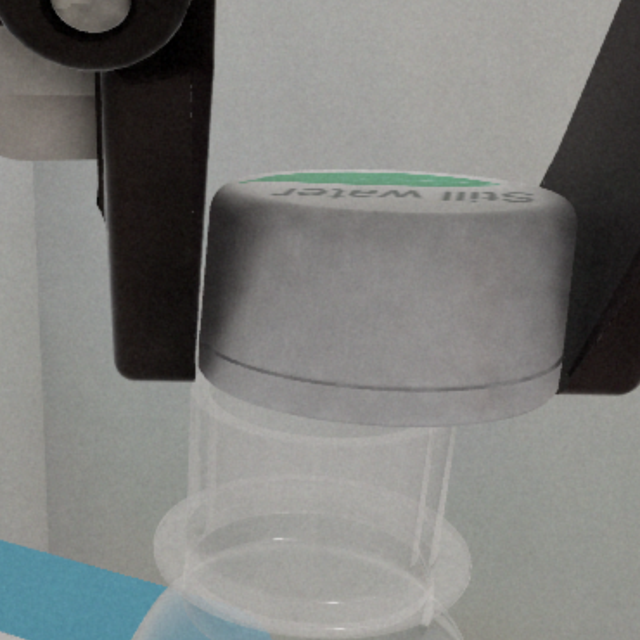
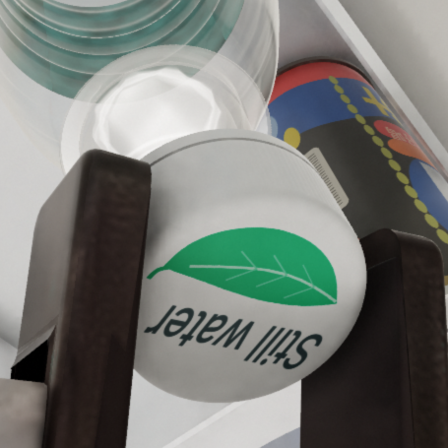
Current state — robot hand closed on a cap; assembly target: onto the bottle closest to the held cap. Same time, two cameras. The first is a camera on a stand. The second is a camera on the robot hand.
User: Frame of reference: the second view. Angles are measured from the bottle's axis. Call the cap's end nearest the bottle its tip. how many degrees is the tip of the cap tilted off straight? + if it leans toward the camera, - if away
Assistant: -4°

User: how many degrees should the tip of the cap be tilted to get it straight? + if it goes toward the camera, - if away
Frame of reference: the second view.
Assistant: +4°

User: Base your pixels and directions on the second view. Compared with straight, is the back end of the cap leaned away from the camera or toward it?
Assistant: Toward the camera

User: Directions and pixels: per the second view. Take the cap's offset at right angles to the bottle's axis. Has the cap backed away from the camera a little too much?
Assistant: Yes

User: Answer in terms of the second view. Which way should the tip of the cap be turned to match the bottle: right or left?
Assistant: Right

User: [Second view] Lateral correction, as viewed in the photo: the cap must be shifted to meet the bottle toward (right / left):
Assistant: Left

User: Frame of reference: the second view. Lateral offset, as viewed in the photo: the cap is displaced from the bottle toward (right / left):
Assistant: Right
